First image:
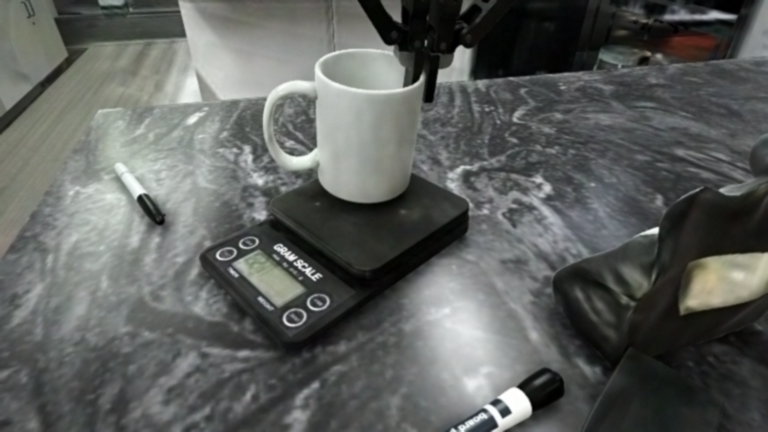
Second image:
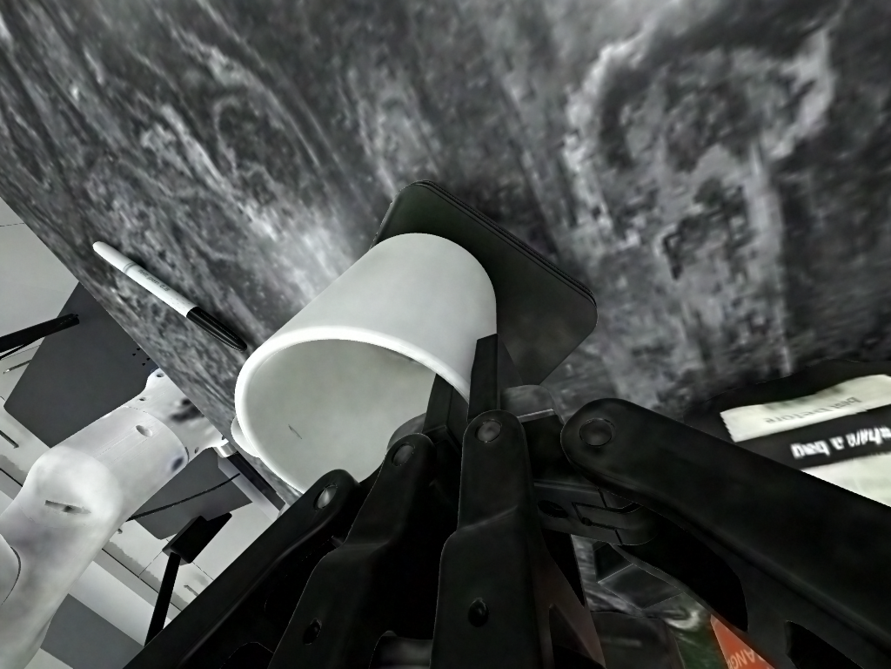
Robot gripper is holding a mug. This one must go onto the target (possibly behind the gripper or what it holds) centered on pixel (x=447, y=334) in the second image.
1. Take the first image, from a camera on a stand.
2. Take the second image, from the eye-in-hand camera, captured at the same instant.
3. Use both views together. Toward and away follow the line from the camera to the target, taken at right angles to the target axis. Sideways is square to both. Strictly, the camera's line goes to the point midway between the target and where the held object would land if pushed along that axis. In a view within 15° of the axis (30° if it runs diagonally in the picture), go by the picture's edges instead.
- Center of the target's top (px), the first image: (369, 202)
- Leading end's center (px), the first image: (364, 176)
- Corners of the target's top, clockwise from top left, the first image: (262, 201), (372, 152), (477, 203), (365, 276)
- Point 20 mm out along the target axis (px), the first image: (369, 181)
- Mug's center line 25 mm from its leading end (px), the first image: (365, 151)
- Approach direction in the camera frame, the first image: [-0.01, 0.82, 0.58]
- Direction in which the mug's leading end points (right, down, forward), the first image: [-0.08, 0.77, 0.64]
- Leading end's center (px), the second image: (422, 305)
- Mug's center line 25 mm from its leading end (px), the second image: (412, 328)
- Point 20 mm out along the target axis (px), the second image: (439, 351)
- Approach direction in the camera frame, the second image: [0.22, -0.46, 0.86]
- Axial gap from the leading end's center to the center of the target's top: 11 mm
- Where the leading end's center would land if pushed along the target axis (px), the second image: (428, 298)
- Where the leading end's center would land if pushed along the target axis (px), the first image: (364, 187)
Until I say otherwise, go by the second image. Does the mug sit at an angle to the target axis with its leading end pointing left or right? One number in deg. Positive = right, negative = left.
-6
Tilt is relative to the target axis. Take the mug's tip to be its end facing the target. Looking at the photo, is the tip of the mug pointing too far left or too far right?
It's pointing too far left.
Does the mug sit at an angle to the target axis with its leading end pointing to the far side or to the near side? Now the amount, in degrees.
0 degrees
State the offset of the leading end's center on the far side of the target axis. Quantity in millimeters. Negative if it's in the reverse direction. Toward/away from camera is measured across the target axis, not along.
-14
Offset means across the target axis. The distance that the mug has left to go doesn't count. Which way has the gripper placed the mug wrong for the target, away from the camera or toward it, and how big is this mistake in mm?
Toward the camera, 14 mm.
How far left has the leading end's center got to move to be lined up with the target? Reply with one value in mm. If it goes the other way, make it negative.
-20
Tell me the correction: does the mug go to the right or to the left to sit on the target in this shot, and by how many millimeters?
To the right, 20 millimeters
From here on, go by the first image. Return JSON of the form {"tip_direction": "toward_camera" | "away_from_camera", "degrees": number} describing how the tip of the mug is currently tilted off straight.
{"tip_direction": "away_from_camera", "degrees": 5}
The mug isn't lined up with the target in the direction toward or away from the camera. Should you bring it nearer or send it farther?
Nearer
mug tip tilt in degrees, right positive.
-4
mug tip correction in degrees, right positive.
4
